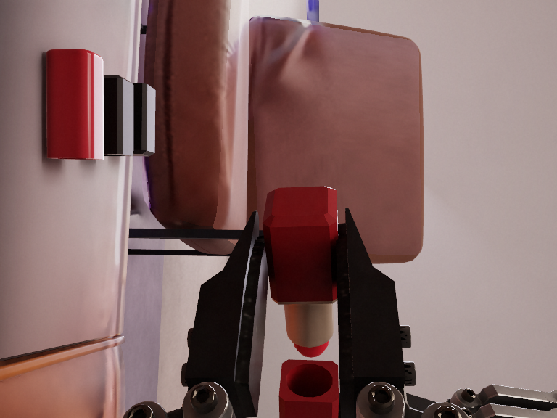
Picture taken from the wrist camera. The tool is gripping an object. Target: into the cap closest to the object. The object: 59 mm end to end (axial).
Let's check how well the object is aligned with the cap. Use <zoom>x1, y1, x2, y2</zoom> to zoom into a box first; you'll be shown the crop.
<zoom>210, 208, 420, 418</zoom>
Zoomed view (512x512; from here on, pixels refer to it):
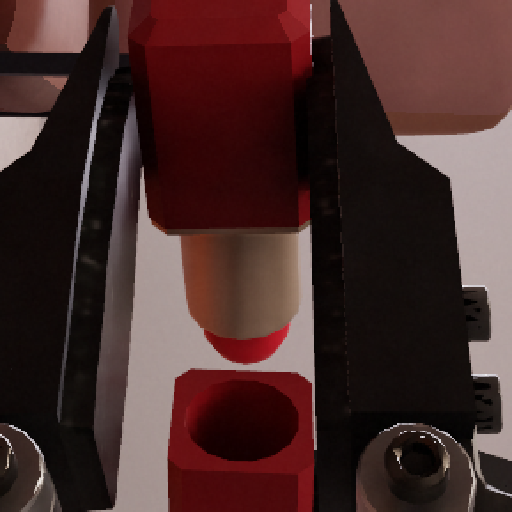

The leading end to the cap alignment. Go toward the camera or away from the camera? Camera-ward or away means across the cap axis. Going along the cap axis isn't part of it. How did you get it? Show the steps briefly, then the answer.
Leading end at [247, 347], cap at [241, 419]
Gap along the axis ≈ 17.1 mm
Pushed straight in, it lands at [247, 441]
Its miss has a component of 21.9 px toward the camera
Scale that way ≈ 5.0 px/mm
Offset = 21.9 / 5.0 = 4.4 mm
Answer: away

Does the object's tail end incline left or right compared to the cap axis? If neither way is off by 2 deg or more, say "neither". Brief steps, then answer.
Leading end at [247, 347]
50 mm back along its center line: [225, 47]
If it were straight, that would be at [249, 27]
The difference has a component of 23.8 px left
At about 8.31 px/mm, that's 23.8 / 8.31 = 2.9 mm
Its tail end leans asin(2.9 / 50) = 3° that way, so its leading end points right
Answer: left

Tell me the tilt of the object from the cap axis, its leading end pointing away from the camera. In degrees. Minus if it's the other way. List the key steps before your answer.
Leading end at [247, 347]
50 mm back along its center line: [225, 47]
If it were straight, that would be at [249, 27]
The difference has a component of 17.2 px toward the camera
At about 4.0 px/mm, that's 17.2 / 4.0 = 4.3 mm
Its tail end leans asin(4.3 / 50) = 5° that way, so its leading end points away from the camera
Answer: 5

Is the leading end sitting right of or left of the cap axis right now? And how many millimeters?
right, 0.8 mm

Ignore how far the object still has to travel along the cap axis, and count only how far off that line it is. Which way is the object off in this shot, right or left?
It's off to the right.

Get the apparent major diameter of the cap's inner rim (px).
115 px

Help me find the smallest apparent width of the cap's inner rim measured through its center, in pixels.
81 px

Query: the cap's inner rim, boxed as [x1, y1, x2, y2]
[184, 379, 298, 461]

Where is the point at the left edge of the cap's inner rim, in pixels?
[184, 418]

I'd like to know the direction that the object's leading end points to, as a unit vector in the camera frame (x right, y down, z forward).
[0.08, 0.84, 0.53]

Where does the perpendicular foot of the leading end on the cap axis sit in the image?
[242, 326]
